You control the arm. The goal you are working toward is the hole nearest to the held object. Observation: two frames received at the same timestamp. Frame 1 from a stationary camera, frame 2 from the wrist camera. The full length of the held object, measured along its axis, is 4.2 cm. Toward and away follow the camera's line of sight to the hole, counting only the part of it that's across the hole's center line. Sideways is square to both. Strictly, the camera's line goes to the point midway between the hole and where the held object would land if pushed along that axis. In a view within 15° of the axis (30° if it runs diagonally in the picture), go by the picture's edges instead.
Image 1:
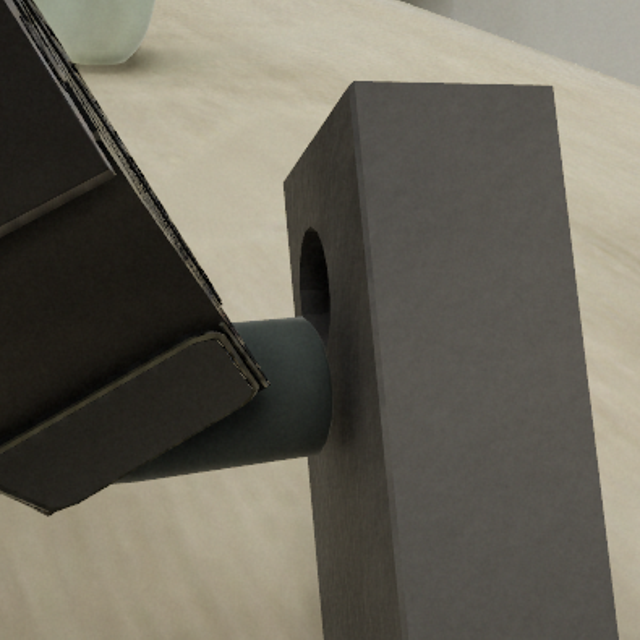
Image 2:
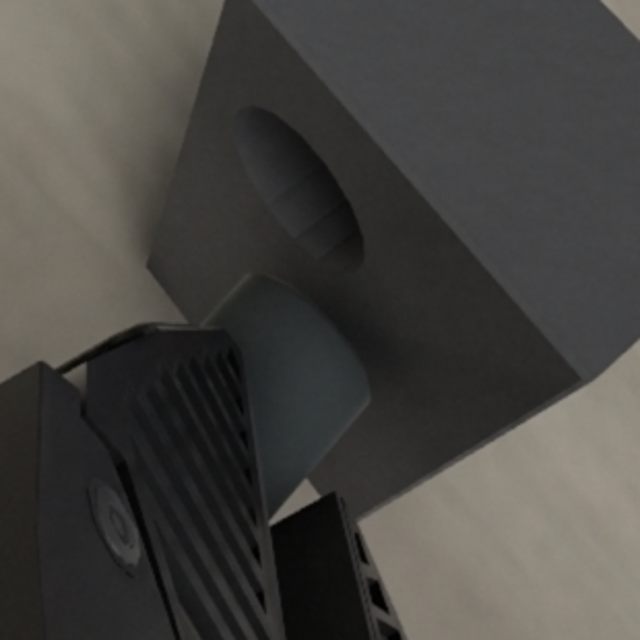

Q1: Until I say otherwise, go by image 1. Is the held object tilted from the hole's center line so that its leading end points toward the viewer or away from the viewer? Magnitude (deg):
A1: 6 deg away
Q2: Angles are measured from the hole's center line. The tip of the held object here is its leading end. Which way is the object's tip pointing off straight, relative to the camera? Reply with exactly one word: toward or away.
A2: away
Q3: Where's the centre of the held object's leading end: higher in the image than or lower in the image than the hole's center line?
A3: Lower
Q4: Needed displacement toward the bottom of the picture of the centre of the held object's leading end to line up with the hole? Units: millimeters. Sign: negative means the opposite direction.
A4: -12.7
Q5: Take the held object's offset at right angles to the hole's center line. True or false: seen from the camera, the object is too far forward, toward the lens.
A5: True
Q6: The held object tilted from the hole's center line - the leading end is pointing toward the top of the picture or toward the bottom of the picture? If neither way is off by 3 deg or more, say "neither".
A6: neither
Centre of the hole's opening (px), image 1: (313, 293)
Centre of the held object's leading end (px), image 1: (312, 385)
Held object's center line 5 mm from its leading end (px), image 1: (276, 389)
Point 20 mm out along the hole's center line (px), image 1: (170, 301)
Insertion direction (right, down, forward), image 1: [0.93, -0.06, 0.35]
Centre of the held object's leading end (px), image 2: (310, 334)
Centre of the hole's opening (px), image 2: (296, 189)
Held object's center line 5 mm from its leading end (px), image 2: (278, 366)
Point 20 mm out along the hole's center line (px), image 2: (137, 305)
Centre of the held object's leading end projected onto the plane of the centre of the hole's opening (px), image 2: (336, 314)
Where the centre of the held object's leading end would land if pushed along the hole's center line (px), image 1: (339, 383)
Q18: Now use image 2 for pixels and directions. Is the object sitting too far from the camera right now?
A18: Yes
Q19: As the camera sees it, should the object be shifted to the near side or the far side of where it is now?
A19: the near side
